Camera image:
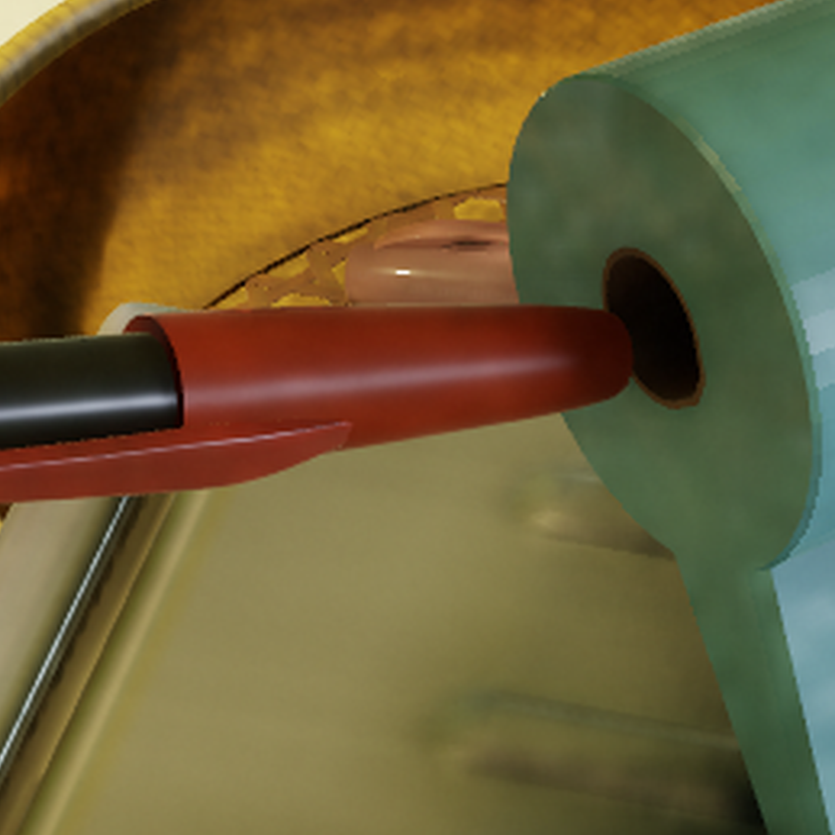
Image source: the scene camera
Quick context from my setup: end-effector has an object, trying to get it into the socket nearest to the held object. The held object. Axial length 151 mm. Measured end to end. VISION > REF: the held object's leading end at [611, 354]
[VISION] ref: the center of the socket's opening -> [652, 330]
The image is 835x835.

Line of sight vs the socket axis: 61°
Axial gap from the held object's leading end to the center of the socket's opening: 2 mm
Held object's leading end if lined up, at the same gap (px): [627, 341]
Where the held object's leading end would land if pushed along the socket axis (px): [637, 343]
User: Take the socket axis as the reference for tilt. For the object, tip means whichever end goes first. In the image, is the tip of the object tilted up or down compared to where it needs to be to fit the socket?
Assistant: down
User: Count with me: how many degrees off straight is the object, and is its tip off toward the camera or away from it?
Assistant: 5 degrees, away from the camera.
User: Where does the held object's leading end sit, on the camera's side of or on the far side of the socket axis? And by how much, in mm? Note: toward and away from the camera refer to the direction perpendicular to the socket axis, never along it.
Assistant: Far side, 3 mm
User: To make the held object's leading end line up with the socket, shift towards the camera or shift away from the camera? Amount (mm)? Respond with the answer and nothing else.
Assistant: Towards, 3 mm
